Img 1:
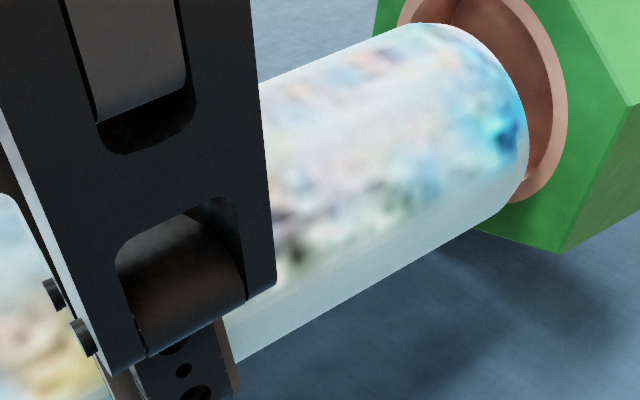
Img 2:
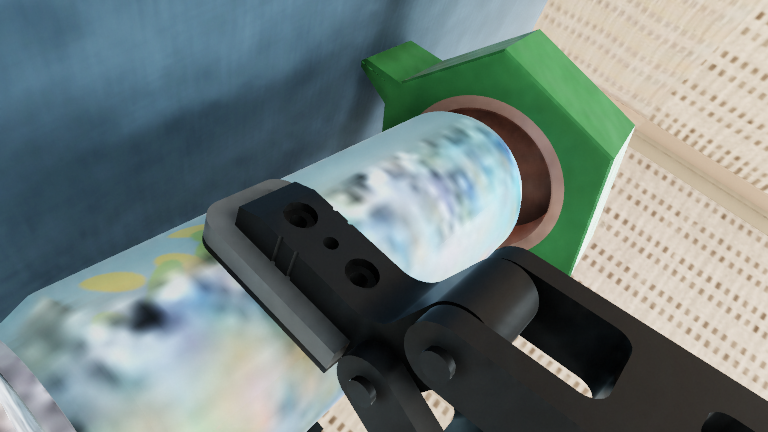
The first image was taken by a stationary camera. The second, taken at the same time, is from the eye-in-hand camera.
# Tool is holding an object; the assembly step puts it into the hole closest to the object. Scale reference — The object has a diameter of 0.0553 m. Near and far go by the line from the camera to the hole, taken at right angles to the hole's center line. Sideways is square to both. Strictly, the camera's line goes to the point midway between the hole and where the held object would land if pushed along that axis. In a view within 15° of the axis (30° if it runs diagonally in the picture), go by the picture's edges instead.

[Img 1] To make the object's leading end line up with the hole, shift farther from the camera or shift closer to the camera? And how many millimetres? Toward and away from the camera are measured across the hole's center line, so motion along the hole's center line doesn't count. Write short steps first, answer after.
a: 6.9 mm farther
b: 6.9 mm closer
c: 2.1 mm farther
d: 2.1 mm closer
Img 1: leading end at [458, 115], hole at [469, 91]
Img 2: leading end at [457, 180], hole at [476, 180]
Let g be the gap along the axis, d the offset away from img 1's camera, and s the offset downward in img 1
s ≈ 5.0 mm
In img 1 it looks 4.9 mm out along the axis: 0.76 g + 0.65 d - 0.01 s = 4.9
In img 2 it looks 4.6 mm out along the axis: 0.56 g - 0.55 d + 0.62 s = 4.6
Solving: g = 4.7 mm, d = 2.1 mm
=> d
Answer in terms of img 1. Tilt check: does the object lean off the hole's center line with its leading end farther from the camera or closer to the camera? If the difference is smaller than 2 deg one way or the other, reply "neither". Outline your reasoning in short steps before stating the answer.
If it were straight, the object would be seen about 51° from end-on
It's seen about 54° from end-on
Its tail end leans 54 - 51 = 3° farther from the camera, so its leading end points closer to the camera
=> closer
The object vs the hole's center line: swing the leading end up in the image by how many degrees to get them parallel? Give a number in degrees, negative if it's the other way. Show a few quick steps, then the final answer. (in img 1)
Leading end at [458, 115]
50 mm back along its center line: [305, 190]
If it were straight, that would be at [304, 176]
The difference has a component of 12.9 px down in the image
At about 4.17 px/mm, that's 12.9 / 4.17 = 3.1 mm
Its tail end leans asin(3.1 / 50) = 4° that way, so its leading end points up in the image
=> -4
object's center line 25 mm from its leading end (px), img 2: [421, 205]
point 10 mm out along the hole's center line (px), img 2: [464, 191]
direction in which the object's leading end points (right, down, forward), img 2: [0.59, -0.38, 0.71]
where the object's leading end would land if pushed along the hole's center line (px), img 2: [463, 175]
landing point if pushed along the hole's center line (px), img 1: [471, 110]
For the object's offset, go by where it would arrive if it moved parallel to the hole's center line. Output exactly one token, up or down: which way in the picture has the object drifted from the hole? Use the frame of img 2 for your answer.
up
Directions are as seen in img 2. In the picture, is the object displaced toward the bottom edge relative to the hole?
No
